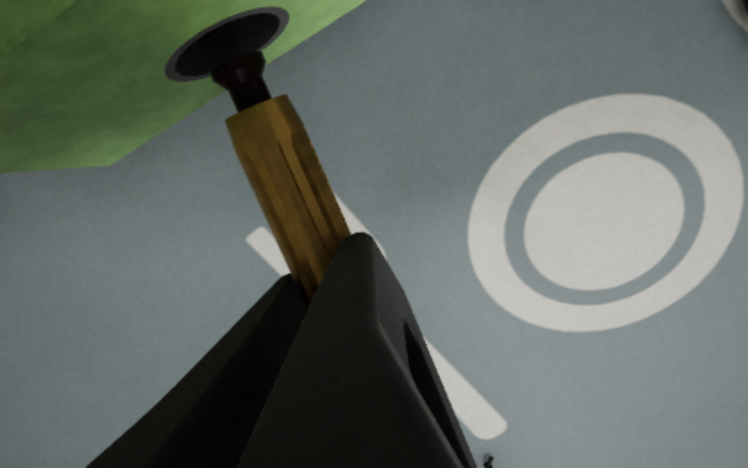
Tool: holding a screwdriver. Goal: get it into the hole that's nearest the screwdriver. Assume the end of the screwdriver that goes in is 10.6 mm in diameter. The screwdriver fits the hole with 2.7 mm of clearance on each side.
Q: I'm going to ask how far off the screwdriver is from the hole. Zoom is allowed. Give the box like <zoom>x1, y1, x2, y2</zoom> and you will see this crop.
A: <zoom>80, 0, 410, 330</zoom>
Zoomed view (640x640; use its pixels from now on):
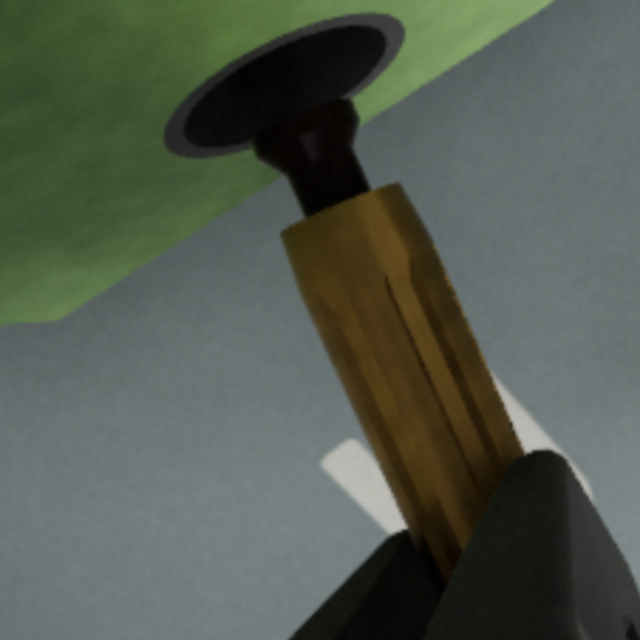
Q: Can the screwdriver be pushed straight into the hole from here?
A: No. Tilt the screwdriver's rear end 4° right and 9° to the near side, pivoting on its leading end. Then guide it straight in.
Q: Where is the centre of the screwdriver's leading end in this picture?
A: [299, 116]
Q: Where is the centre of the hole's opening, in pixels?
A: [287, 89]
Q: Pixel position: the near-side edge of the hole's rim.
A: [267, 52]
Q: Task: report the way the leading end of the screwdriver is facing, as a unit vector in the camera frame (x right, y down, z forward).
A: [-0.39, -0.90, -0.19]
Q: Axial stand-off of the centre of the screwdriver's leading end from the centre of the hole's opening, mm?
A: 2.2 mm
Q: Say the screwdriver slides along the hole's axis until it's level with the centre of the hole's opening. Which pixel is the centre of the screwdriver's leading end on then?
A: [284, 89]
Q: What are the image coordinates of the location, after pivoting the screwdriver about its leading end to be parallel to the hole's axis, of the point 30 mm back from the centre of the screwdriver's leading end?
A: [496, 483]
